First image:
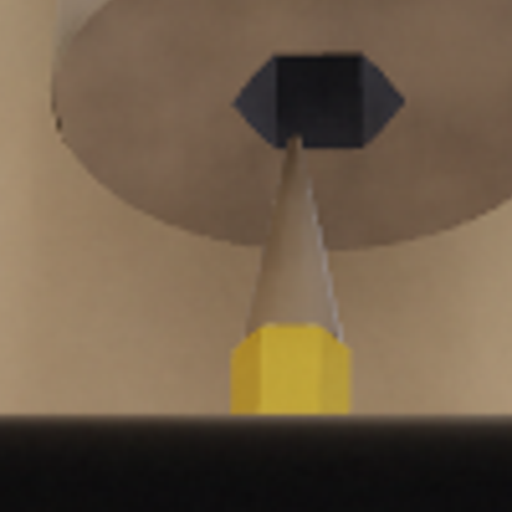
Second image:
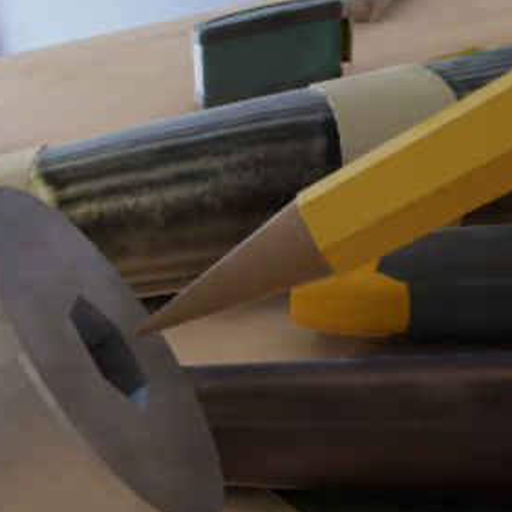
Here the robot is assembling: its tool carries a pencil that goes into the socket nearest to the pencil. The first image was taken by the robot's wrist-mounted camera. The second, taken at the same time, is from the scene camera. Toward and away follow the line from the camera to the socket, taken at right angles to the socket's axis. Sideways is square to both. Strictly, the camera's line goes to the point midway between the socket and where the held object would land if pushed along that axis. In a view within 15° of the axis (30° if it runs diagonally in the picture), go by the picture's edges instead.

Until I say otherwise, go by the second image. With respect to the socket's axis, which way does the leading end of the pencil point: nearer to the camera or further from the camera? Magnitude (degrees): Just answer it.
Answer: nearer, 0.5 degrees
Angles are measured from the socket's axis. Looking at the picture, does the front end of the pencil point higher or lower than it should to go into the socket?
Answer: higher
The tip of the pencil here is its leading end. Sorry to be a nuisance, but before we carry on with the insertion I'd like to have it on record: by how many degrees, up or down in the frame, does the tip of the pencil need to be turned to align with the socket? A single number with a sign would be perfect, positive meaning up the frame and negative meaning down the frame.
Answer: -5.0°
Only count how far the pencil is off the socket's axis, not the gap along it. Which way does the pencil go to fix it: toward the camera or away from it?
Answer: Away from the camera, 1.7 mm.
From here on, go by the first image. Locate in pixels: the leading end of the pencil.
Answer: [294, 138]
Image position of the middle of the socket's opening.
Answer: [318, 102]
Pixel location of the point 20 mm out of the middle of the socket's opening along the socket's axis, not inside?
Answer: [319, 349]
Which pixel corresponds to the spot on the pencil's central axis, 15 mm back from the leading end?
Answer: [291, 335]
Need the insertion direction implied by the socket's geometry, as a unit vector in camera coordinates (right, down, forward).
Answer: [-0.02, -0.71, 0.70]
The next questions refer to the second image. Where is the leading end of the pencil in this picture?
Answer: [137, 333]
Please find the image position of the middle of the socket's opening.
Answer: [110, 350]
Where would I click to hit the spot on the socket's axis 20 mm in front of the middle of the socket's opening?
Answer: [317, 214]
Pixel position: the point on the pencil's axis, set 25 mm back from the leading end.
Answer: [437, 170]
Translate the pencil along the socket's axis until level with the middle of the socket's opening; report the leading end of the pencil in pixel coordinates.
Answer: [106, 354]
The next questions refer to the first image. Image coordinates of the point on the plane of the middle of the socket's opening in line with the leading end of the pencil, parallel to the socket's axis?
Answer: [294, 99]
